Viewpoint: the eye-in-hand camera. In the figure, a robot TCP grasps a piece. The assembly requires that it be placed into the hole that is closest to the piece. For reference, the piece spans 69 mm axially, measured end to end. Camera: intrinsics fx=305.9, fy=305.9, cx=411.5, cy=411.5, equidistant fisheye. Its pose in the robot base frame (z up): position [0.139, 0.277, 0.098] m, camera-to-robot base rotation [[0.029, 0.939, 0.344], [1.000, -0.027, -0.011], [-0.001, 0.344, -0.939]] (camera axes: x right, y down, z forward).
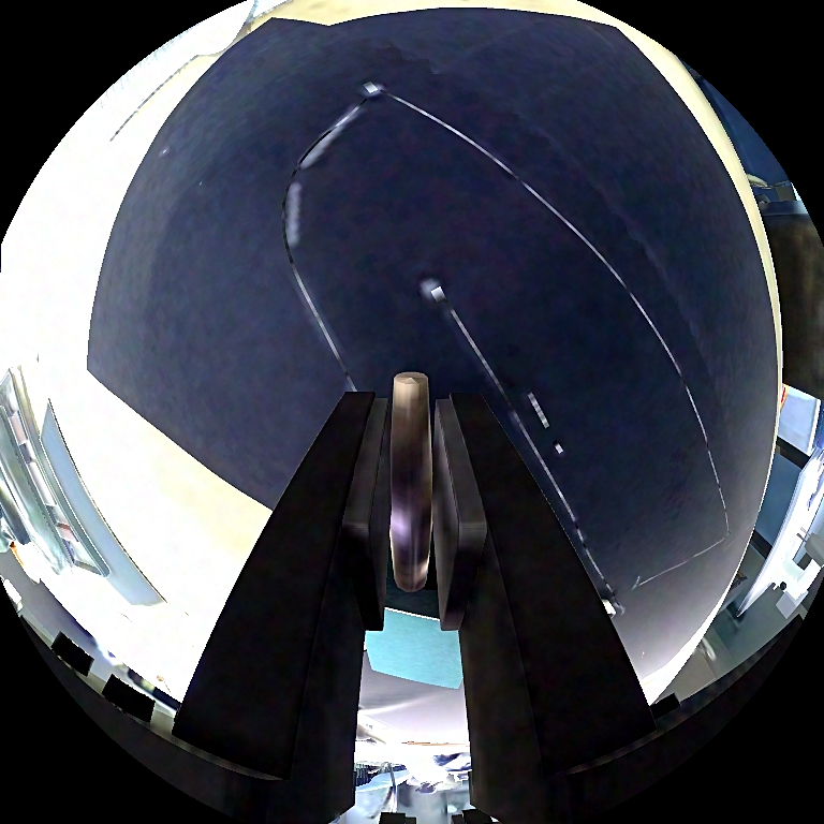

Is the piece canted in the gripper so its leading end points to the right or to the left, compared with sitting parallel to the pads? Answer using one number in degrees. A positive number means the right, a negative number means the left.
0
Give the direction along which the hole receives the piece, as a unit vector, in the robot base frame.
[1.00, -0.03, 0.00]
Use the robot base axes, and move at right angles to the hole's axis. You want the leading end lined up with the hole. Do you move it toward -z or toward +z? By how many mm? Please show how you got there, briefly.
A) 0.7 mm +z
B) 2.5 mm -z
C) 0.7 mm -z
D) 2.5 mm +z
Move to the right ≈ 6.6 mm, along [0.03, 1.00, 0.05]
Move away from the viewer ≈ 2.8 mm, along [0.00, 0.05, -1.00]
z: 6.6 × 0.05 + 2.8 × -1.0 = -2.5 mm
So: B
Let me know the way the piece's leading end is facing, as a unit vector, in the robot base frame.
[0.99, -0.03, -0.14]
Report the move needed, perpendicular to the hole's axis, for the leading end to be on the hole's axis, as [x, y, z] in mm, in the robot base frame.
[0.2, 6.7, -2.5]
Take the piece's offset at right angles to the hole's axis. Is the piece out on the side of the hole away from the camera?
No
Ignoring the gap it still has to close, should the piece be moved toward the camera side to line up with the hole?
No
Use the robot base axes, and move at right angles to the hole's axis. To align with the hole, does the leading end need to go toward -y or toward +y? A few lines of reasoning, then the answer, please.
Move to the right ≈ 6.6 mm, along [0.03, 1.00, 0.05]
Move away from the viewer ≈ 2.8 mm, along [0.00, 0.05, -1.00]
y: 6.6 × 1.0 + 2.8 × 0.05 = 6.7 mm
So: +y
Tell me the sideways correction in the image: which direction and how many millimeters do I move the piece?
Right, 6.6 mm
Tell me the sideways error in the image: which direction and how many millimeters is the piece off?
Left, 6.6 mm
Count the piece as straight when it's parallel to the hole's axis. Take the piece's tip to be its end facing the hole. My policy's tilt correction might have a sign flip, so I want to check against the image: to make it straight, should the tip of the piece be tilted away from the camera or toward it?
The tip should be tilted toward the camera.
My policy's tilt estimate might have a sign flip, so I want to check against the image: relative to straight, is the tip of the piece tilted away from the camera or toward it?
The tip is tilted away from the camera.
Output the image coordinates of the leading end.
(410, 578)
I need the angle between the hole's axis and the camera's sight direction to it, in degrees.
39
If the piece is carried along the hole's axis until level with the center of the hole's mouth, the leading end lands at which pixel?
(410, 581)
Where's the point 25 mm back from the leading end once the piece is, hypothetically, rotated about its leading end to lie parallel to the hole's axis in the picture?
(410, 523)
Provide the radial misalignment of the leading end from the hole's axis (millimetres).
7.1
